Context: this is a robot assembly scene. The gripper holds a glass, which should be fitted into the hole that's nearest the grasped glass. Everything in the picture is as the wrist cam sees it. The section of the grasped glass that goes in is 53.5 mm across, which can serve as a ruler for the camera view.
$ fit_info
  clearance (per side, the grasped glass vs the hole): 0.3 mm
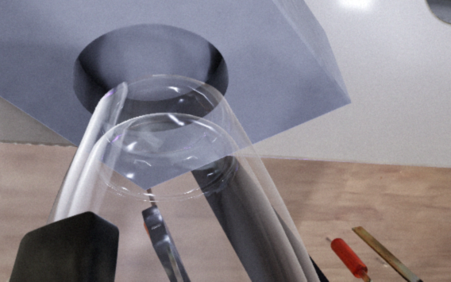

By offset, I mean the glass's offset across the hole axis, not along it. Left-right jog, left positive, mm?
3 mm
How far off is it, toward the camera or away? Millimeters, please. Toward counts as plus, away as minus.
-4 mm
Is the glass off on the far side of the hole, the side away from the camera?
Yes
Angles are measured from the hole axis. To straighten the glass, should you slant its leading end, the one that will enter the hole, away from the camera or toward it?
toward
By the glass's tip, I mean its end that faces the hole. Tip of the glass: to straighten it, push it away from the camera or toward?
Toward
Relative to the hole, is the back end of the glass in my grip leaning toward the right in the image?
Yes
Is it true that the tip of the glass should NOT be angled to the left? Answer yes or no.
yes
